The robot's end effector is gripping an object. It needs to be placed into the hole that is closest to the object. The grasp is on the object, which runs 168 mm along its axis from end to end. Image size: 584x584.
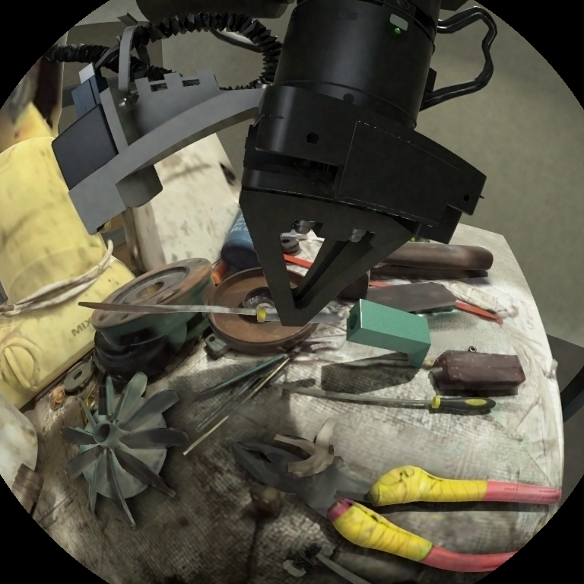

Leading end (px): [348, 314]
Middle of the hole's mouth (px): [353, 321]
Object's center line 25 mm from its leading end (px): [309, 314]
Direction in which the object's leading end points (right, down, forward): [0.97, 0.03, 0.25]
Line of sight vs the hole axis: 66°
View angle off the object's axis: 62°
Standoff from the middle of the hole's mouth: 3.7 mm
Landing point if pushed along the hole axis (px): [353, 315]
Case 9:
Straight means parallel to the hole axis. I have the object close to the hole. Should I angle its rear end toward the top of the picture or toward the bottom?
Top
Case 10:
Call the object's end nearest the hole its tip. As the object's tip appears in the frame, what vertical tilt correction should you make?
Tip tilted down
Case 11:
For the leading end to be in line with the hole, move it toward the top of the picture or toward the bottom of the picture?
Down
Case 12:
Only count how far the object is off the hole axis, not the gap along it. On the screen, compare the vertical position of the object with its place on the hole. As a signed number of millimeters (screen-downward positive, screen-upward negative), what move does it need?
+3.4 mm
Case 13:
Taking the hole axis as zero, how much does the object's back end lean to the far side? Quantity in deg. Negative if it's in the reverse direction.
-6
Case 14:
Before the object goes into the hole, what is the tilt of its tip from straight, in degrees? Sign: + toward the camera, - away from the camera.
-6°
